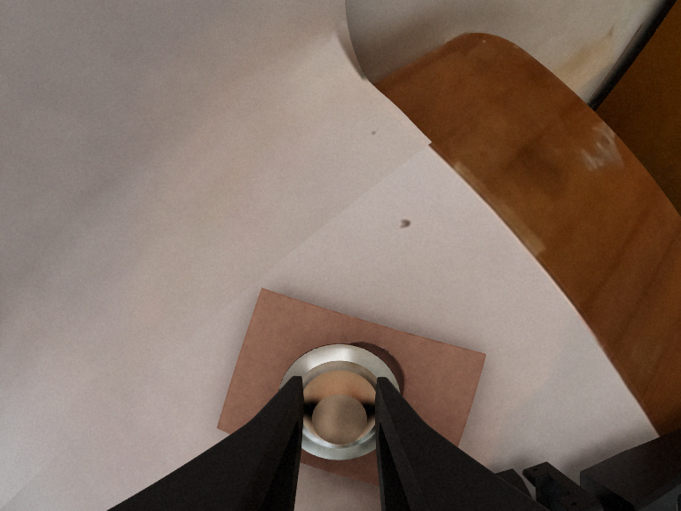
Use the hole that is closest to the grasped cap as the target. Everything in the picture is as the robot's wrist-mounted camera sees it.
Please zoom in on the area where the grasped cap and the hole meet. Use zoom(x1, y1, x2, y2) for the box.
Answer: zoom(240, 301, 450, 511)
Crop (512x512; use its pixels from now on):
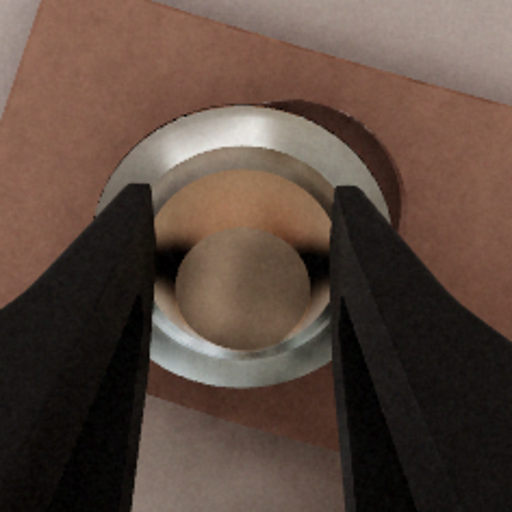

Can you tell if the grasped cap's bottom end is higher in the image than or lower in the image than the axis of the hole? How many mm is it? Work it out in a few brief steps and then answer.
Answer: Leading end at (241, 249), hole at (289, 215)
Gap along the axis ≈ 39.3 mm
Pushed straight in, it lands at (257, 217)
Its miss has a component of 2.1 px toward the bottom of the picture
Scale that way ≈ 4.89 px/mm
Offset = 2.1 / 4.89 = 0.4 mm
Answer: Lower, 0.4 mm

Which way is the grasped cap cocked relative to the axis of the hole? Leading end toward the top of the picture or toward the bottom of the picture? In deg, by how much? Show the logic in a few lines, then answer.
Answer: Leading end at (241, 249)
20 mm back along its center line: (242, 290)
If it were straight, that would be at (229, 274)
The difference has a component of 15.8 px toward the bottom of the picture
At about 7.37 px/mm, that's 15.8 / 7.37 = 2.1 mm
Its back end leans asin(2.1 / 20) = 6° that way, so its leading end points toward the top of the picture
Answer: Up, 6°

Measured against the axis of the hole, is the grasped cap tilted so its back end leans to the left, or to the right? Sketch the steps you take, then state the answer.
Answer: Leading end at (241, 249)
20 mm back along its center line: (242, 290)
If it were straight, that would be at (229, 274)
The difference has a component of 12.7 px to the right
At about 7.83 px/mm, that's 12.7 / 7.83 = 1.6 mm
Its back end leans asin(1.6 / 20) = 5° that way, so its leading end points to the left
Answer: Right

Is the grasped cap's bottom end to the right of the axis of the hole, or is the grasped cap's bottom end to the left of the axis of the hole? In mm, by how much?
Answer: Left, 6.3 mm

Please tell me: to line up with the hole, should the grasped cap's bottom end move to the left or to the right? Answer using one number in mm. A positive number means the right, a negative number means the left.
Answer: 6.3
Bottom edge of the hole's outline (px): (288, 327)
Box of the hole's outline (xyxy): [171, 100, 407, 326]
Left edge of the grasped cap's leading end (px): (92, 246)
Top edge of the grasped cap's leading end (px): (242, 103)
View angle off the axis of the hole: 7°
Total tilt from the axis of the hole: 8°
